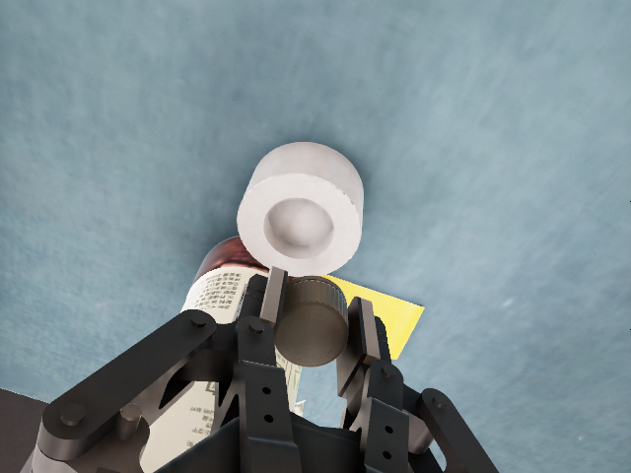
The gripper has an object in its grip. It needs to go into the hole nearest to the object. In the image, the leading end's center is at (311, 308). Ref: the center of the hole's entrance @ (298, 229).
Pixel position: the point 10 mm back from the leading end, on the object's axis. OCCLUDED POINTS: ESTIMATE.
(310, 322)
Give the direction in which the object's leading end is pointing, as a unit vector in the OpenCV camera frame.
[0.01, -0.42, 0.91]
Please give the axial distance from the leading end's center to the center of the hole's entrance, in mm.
31
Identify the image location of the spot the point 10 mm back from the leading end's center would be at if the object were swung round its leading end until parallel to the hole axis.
(308, 325)
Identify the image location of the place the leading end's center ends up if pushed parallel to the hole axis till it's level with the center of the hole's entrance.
(318, 261)
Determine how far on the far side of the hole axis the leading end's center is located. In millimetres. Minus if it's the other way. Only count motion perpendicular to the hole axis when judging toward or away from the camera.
15
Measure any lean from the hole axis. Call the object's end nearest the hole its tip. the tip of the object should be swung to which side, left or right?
right
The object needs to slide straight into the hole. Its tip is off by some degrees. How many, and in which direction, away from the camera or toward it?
11 degrees, away from the camera.
